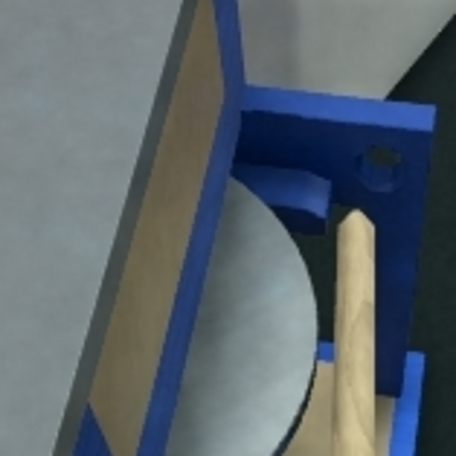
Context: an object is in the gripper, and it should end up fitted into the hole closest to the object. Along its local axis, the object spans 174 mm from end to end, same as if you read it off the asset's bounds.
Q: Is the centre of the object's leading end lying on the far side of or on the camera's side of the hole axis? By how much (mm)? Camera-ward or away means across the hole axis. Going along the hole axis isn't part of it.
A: Far side, 3 mm
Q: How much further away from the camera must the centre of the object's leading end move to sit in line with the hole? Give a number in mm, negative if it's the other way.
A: -3
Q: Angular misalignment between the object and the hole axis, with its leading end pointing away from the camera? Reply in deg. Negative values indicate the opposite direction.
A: 10.6
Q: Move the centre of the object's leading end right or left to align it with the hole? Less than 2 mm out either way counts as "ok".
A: Right
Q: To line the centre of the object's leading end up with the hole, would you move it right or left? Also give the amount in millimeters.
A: Right, 4 mm
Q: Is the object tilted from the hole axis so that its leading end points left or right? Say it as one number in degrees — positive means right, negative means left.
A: -4.9
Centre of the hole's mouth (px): (381, 169)
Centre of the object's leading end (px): (356, 216)
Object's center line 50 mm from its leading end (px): (353, 376)
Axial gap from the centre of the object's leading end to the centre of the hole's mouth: 12 mm
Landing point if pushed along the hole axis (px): (363, 176)
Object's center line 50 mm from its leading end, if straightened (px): (327, 403)
